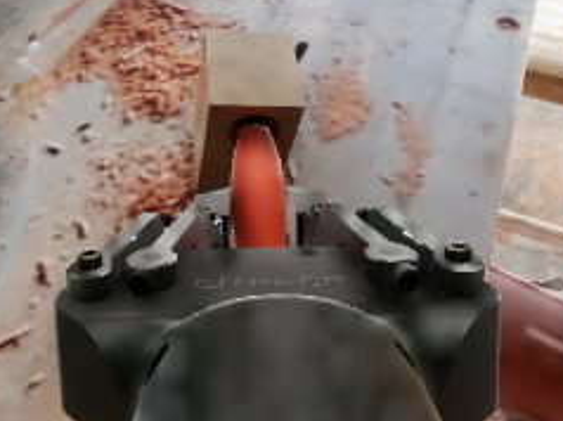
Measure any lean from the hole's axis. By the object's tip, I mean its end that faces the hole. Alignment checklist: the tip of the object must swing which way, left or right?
left
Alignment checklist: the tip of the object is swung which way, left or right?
right
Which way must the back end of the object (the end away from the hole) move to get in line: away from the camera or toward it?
Toward it
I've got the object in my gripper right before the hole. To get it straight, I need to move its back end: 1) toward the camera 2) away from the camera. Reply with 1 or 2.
1
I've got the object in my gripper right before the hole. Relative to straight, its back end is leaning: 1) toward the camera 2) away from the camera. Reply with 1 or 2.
2
